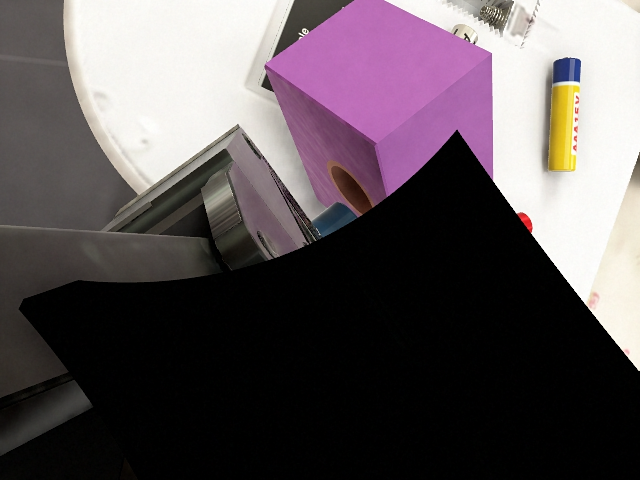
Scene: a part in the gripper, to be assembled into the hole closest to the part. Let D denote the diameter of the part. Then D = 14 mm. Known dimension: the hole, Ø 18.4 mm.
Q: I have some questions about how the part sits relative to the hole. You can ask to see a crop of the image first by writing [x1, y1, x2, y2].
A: [270, 110, 460, 300]
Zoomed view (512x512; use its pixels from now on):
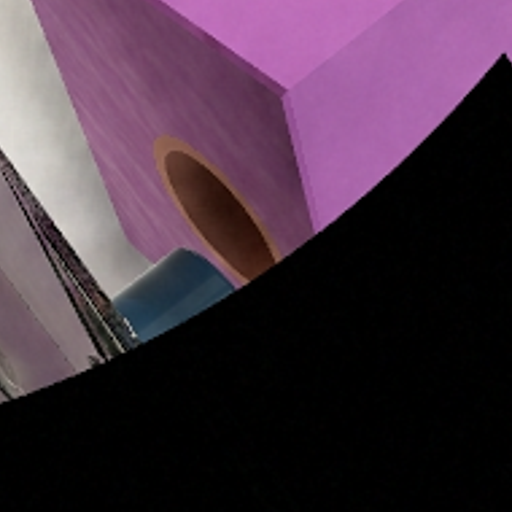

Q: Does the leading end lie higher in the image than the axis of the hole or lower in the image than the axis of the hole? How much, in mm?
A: 6.6 mm lower

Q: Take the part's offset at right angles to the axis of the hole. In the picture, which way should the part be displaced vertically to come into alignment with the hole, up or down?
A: Up

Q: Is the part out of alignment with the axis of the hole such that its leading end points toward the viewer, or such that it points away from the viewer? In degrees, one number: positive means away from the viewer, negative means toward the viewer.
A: 0

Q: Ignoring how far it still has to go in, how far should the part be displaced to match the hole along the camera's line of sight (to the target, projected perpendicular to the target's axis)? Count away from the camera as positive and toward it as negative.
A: +13.2 mm

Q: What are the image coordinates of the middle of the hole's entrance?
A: (220, 220)

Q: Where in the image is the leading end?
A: (224, 300)

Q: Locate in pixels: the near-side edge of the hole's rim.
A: (240, 202)

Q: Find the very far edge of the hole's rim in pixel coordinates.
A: (203, 236)

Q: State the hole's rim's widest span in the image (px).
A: 171

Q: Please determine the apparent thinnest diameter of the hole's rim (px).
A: 50

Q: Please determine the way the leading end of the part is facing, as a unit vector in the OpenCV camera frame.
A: [0.77, -0.60, 0.20]

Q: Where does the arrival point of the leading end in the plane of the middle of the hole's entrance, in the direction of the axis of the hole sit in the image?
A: (290, 246)
